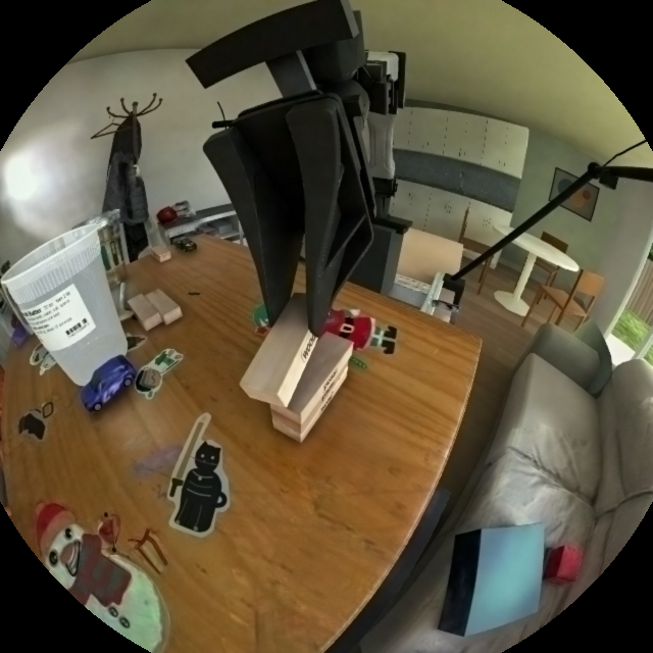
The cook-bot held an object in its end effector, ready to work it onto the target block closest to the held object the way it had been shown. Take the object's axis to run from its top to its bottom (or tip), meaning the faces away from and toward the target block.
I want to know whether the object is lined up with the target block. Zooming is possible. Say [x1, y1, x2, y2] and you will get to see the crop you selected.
[140, 280, 350, 490]
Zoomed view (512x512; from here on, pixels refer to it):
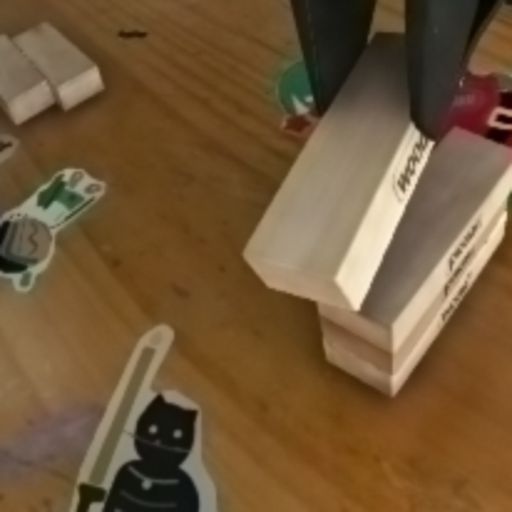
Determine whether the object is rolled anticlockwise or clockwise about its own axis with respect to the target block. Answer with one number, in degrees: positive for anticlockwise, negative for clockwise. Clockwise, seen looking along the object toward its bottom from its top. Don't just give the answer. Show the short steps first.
Across its bottom, its midline runs from (333, 165) to (419, 178)
Matched to the target block, that would run from (337, 159) to (415, 185)
So it's rolled about 10° anticlockwise
Final answer: 10
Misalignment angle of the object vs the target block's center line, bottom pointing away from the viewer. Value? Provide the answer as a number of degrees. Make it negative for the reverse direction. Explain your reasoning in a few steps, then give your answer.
Bottom at (375, 171)
10 mm back along its center line: (363, 145)
If it were straight, that would be at (373, 141)
The difference has a component of 2.6 px toward the viewer
At about 2.75 px/mm, that's 2.6 / 2.75 = 0.9 mm
Its top leans asin(0.9 / 10) = 5° that way, so its bottom points away from the viewer
Final answer: 5
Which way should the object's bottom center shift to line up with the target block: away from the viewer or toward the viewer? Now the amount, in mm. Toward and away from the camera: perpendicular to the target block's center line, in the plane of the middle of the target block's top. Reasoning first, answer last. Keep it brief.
Bottom at (375, 171), target block at (428, 210)
Gap along the axis ≈ 20.8 mm
Pushed straight on, it lands at (377, 226)
Its miss has a component of 16.1 px toward the viewer
Scale that way ≈ 2.67 px/mm
Offset = 16.1 / 2.67 = 6.0 mm
Final answer: away, 6.0 mm
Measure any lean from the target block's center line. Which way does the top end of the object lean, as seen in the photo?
Left
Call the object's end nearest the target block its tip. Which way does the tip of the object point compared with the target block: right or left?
Right
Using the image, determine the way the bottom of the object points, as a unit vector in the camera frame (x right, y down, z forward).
[0.19, 0.70, 0.69]
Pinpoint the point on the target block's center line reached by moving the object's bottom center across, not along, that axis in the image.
(430, 156)
